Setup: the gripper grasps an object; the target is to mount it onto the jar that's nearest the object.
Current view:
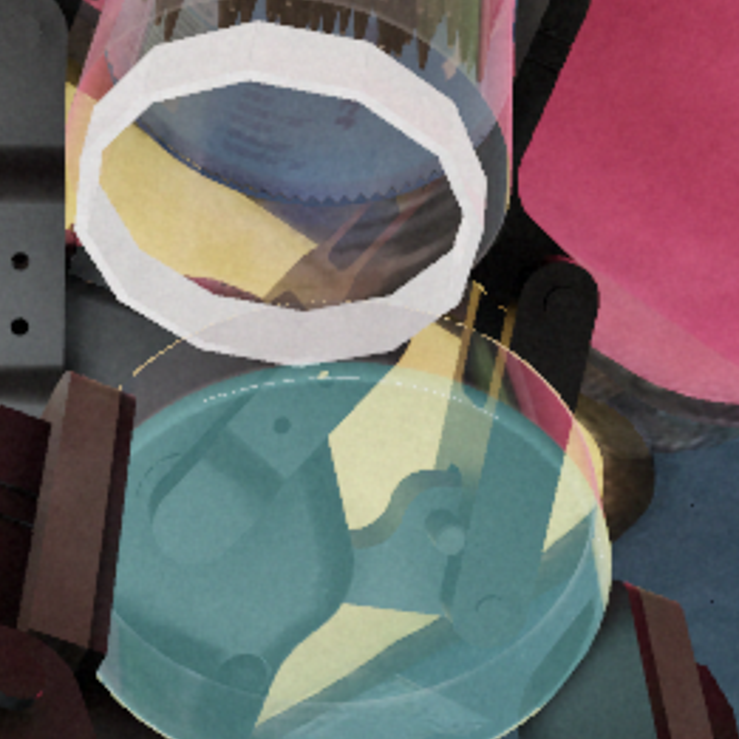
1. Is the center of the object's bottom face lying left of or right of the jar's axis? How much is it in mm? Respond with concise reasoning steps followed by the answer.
Leading end at (333, 517), jar at (274, 231)
Gap along the axis ≈ 40.1 mm
Pushed straight on, it lands at (366, 244)
Its miss has a component of 92.4 px right
Scale that way ≈ 8.52 px/mm
Offset = 92.4 / 8.52 = 10.8 mm
Answer: right, 10.8 mm
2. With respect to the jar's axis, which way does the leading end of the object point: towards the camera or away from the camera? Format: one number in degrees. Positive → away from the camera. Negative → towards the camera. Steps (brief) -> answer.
Leading end at (333, 517)
10 mm back along its center line: (334, 581)
If it were straight, that would be at (323, 596)
The difference has a component of 14.0 px towards the camera
At about 5.69 px/mm, that's 14.0 / 5.69 = 2.5 mm
Its tail end leans asin(2.5 / 10) = 14° that way, so its leading end points away from the camera
Answer: 14
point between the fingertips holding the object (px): (339, 572)
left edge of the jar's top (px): (72, 202)
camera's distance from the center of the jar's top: 22.7 cm
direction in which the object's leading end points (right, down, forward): [0.01, -0.59, 0.81]
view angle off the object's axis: 39°
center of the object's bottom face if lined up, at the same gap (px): (230, 501)
